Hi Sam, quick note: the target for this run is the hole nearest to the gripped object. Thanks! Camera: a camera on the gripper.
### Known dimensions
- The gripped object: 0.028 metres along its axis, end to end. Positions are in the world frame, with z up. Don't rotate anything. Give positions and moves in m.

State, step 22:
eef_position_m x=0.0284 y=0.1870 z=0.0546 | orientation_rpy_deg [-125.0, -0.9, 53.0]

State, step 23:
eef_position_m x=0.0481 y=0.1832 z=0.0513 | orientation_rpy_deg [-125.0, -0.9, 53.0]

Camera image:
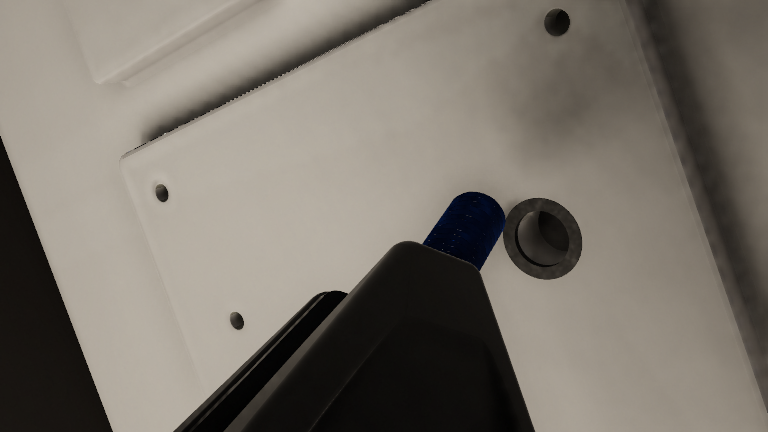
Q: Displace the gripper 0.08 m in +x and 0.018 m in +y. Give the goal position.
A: x=0.1281 y=0.2012 z=0.0513
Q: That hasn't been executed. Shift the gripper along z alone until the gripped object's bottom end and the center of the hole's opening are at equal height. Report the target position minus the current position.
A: x=0.0000 y=0.0000 z=-0.0129
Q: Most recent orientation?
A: [-125.0, -0.9, 53.0]
